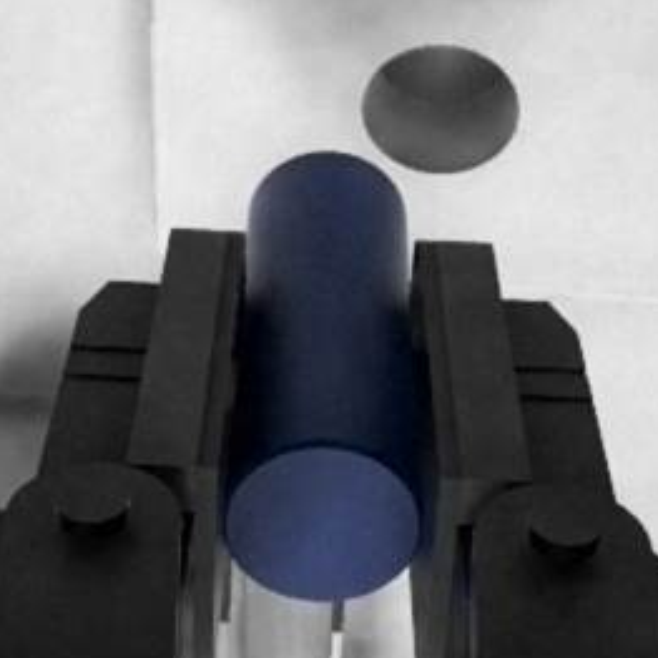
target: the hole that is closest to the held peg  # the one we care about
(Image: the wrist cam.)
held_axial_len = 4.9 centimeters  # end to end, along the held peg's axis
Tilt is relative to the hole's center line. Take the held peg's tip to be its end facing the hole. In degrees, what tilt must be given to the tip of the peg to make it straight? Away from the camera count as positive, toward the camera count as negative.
-9.3°

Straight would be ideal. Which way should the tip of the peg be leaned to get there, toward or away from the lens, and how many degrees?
Toward the lens, 9.3°

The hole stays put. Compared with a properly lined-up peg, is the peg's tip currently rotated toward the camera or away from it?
The tip is rotated 9.3° away from the camera.

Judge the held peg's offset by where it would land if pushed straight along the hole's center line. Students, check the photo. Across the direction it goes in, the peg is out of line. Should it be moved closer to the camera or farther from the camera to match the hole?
Closer

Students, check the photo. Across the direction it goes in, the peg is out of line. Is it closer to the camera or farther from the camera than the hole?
Farther

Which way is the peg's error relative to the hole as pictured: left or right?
Left

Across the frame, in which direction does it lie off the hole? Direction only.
left

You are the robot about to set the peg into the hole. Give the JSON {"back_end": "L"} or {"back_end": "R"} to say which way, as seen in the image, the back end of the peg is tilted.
{"back_end": "R"}

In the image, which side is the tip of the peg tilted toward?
Left

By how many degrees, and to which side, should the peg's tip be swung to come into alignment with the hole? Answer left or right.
3.3 degrees, right
